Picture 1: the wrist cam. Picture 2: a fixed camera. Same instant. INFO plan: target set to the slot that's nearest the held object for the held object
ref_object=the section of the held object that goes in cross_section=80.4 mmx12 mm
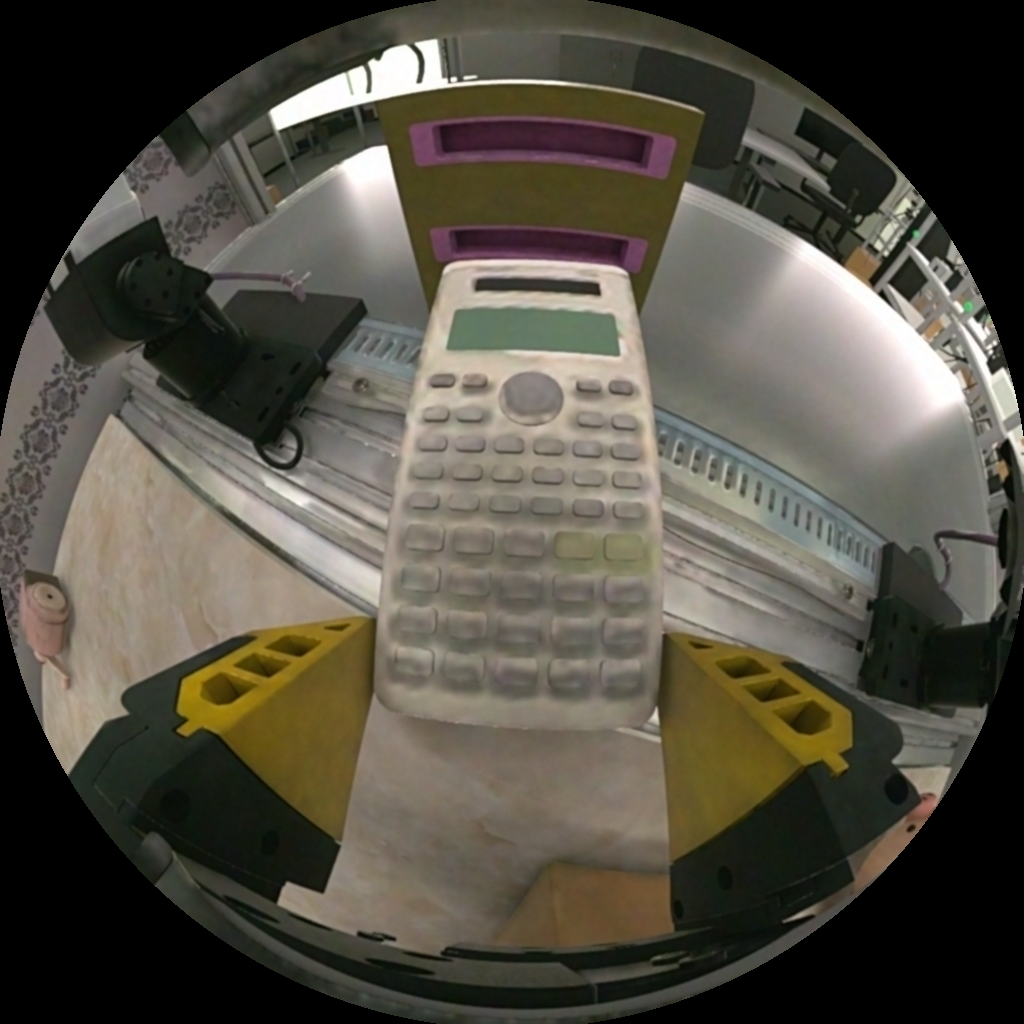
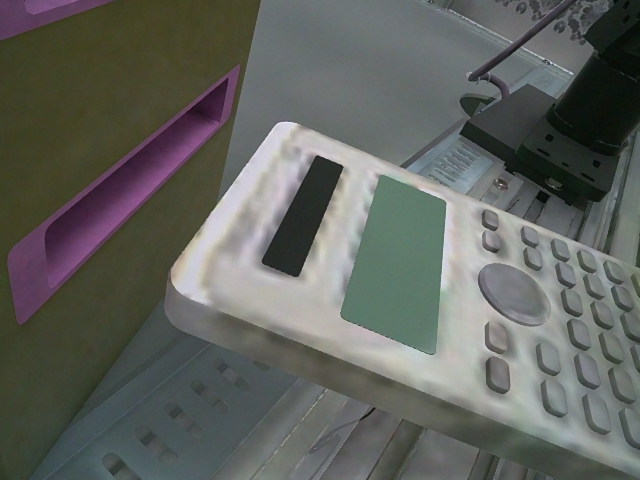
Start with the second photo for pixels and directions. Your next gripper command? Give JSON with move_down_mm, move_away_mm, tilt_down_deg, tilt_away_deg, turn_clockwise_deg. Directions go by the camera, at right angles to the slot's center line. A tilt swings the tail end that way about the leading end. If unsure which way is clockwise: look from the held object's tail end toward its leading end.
{"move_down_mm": -1.4, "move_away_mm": -0.8, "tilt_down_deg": 1, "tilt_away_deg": -1, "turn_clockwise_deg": 1}
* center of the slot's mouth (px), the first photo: (538, 244)
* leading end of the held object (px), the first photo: (536, 269)
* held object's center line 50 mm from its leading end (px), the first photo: (533, 345)
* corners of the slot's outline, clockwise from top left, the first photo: (447, 230), (630, 240), (622, 267), (452, 258)
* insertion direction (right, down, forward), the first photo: [0.08, -0.96, 0.28]
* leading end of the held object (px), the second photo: (229, 196)
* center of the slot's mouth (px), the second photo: (158, 160)
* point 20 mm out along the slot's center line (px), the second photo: (229, 190)
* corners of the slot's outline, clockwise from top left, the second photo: (43, 229), (229, 76), (220, 123), (49, 291)
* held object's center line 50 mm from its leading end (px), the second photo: (403, 268)
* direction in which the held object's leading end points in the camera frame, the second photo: [-0.92, -0.38, -0.01]
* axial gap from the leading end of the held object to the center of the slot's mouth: 20.5 mm
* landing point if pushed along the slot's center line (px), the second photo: (157, 166)
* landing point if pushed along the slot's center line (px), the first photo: (537, 247)
